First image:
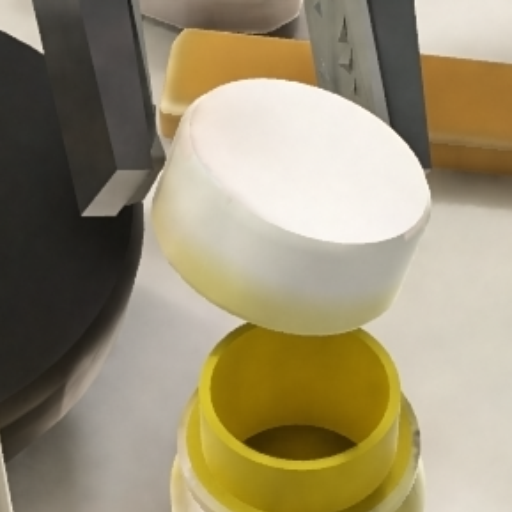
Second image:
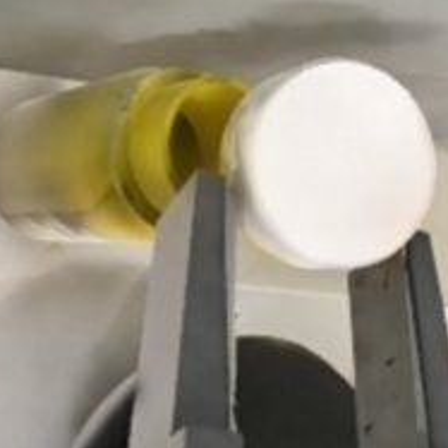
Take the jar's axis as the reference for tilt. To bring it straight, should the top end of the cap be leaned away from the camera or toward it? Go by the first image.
Lean it 9 degrees toward the camera.
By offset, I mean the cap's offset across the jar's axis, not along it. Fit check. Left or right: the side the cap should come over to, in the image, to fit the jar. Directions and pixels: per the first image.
Right
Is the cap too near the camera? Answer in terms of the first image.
No
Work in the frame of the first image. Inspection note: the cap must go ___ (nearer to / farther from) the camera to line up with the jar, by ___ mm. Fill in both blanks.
Nearer to, 3.8 mm
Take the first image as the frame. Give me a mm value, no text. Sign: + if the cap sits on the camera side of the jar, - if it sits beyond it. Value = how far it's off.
-3.8
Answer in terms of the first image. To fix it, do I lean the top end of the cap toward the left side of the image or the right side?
Left side
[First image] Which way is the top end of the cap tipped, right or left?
It's tipped right.
